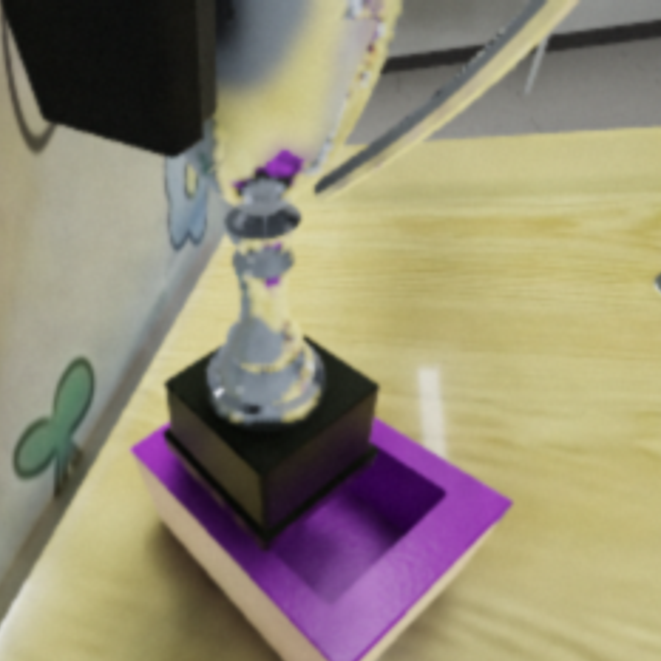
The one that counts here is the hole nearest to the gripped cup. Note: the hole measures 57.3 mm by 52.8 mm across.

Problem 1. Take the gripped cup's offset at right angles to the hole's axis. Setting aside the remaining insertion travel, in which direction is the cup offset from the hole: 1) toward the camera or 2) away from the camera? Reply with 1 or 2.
2
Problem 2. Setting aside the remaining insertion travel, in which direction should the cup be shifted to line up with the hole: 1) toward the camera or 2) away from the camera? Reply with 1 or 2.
1
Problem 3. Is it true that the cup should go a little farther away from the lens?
No
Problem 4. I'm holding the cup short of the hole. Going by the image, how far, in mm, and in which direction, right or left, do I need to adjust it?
17 mm, right
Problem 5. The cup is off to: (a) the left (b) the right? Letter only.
a
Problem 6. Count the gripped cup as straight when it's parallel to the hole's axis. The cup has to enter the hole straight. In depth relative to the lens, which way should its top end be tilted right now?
Away from the lens
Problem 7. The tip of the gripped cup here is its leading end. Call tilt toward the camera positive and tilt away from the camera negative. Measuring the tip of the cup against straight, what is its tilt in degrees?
-4.4°
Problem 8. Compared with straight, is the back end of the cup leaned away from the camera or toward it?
Toward the camera
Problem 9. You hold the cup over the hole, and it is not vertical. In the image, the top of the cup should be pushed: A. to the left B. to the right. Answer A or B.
A
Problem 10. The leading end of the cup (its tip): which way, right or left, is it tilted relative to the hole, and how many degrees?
Left, 3.3°
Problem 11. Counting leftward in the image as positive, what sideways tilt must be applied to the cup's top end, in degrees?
3.3°
